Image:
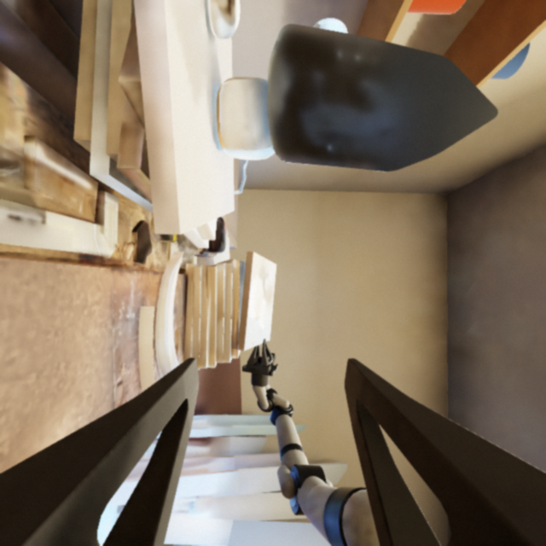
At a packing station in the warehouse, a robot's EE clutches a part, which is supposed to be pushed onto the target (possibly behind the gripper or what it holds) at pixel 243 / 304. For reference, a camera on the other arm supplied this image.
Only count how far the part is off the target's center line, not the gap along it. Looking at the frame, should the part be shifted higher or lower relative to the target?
Lower

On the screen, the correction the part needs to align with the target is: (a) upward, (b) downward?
(b) downward

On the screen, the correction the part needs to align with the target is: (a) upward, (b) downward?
(b) downward

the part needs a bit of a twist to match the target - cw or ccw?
ccw

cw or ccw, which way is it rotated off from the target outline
cw

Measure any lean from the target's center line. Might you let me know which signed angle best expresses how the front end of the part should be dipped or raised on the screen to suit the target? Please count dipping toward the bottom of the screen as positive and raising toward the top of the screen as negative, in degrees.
+4°

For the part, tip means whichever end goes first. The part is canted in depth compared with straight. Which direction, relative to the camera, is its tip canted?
Away from the camera

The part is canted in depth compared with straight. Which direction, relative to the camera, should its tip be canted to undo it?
Toward the camera

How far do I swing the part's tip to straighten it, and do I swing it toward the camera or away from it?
16°, toward the camera
